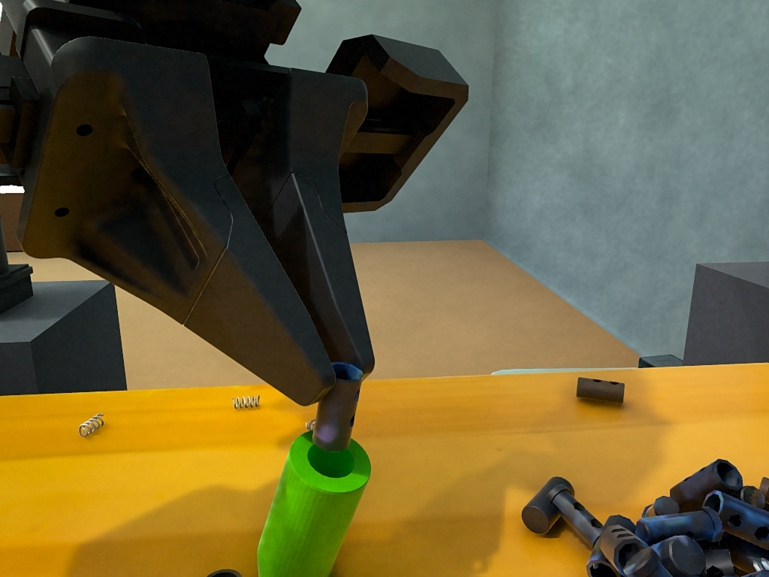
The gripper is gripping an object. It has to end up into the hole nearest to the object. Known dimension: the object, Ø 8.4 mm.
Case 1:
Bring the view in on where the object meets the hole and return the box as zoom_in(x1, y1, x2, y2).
zoom_in(240, 330, 420, 510)
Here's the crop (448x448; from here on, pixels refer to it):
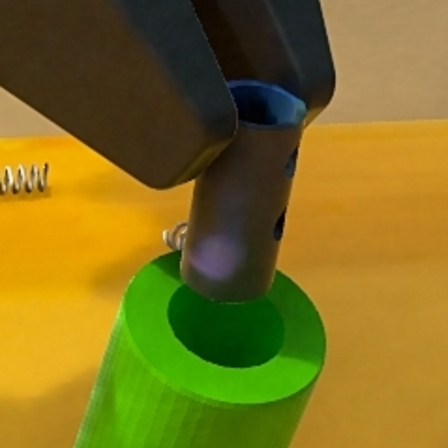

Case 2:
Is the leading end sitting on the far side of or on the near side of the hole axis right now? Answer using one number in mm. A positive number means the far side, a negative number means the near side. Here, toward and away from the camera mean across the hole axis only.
1.2

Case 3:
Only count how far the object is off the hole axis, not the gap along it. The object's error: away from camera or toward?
Away from the camera.

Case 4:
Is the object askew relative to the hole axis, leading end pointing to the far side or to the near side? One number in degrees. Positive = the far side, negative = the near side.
-5

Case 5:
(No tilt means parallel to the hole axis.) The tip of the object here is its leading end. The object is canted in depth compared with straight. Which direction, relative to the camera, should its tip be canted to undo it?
Away from the camera

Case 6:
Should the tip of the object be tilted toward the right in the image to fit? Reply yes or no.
no

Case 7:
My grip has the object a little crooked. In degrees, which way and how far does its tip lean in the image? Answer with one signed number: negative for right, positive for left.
-8°
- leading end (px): (226, 276)
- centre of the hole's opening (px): (226, 321)
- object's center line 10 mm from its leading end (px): (243, 183)
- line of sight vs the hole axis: 47°
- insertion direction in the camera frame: [-0.31, 0.85, 0.44]
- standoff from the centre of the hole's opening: 3.8 mm
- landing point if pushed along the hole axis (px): (215, 307)
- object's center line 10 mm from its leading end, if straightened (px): (256, 192)
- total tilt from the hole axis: 9°
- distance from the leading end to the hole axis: 1.9 mm
